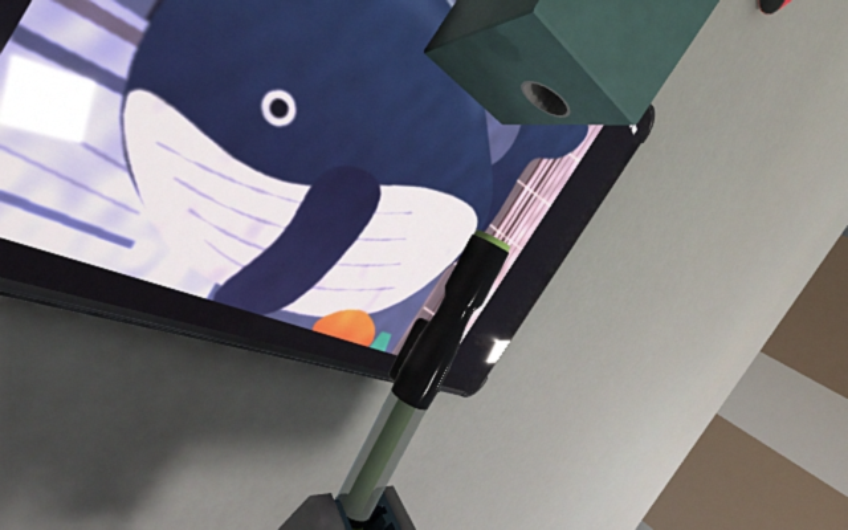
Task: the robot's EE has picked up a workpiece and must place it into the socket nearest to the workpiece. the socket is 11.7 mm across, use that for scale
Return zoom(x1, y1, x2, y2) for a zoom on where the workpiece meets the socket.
zoom(320, 0, 730, 410)
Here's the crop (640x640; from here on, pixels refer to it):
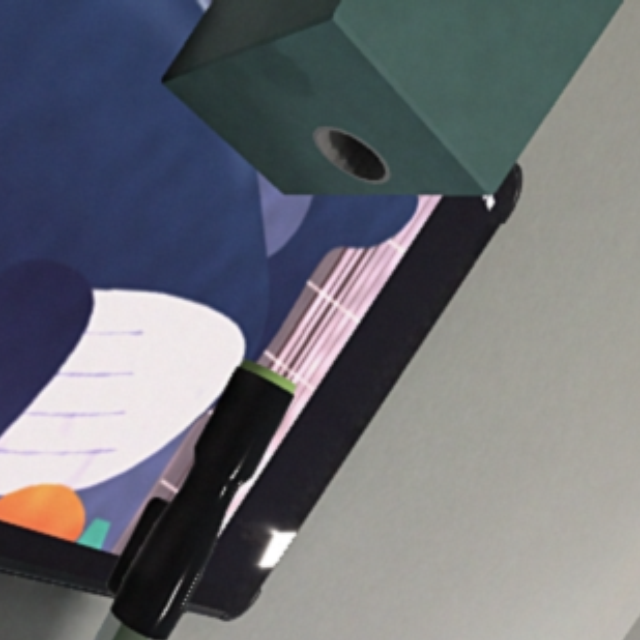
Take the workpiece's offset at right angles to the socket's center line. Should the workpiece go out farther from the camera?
Yes
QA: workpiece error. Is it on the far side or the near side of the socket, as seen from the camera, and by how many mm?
Near side, 7.1 mm
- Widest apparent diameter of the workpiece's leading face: 66 px
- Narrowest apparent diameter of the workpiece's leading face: 6 px
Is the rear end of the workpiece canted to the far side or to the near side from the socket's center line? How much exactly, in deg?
1 degree to the far side
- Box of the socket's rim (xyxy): [317, 130, 385, 180]
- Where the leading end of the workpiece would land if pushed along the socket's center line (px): (407, 167)
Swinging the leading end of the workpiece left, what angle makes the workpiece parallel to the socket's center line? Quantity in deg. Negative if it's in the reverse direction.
-6
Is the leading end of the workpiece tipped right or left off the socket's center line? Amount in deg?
6 degrees left
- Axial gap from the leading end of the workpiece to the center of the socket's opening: 34.6 mm
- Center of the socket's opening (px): (351, 155)
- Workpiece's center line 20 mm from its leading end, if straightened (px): (191, 489)
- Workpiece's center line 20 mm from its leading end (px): (205, 497)
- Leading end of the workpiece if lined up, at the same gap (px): (223, 347)
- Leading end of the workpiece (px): (270, 372)
